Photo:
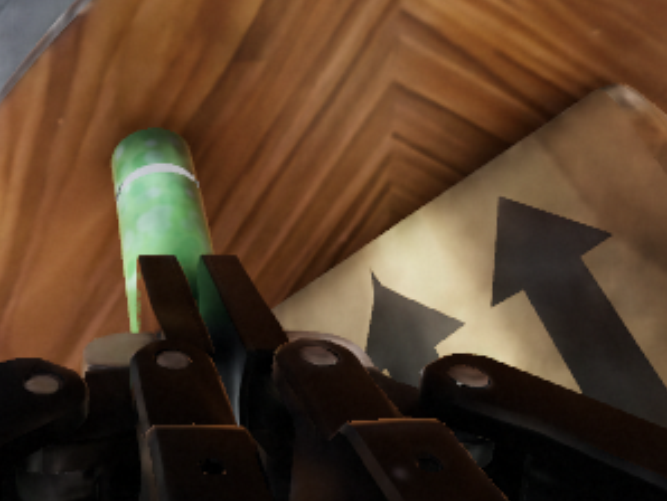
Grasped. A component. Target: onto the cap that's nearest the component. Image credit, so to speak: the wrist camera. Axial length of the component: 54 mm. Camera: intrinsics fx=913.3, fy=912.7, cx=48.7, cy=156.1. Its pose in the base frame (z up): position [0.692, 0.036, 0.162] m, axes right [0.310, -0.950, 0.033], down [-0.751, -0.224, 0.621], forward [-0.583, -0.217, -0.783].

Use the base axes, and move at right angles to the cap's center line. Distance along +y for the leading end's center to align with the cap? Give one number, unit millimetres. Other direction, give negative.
-1

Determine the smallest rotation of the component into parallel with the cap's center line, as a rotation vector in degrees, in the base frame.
[-1, 4, 0]

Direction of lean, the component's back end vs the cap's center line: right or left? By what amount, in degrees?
0.7° left

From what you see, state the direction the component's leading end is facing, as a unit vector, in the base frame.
[0.06, 0.02, -1.00]

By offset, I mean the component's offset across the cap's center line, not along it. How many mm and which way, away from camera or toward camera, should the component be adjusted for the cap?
2 mm away from the camera.
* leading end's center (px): (156, 187)
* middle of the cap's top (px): (155, 182)
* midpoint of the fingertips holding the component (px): (180, 300)
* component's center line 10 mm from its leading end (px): (162, 220)
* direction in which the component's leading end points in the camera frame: [-0.04, -0.67, 0.74]
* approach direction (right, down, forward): [-0.03, -0.62, 0.78]
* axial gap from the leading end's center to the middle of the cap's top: 3 mm
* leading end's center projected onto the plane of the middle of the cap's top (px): (154, 177)
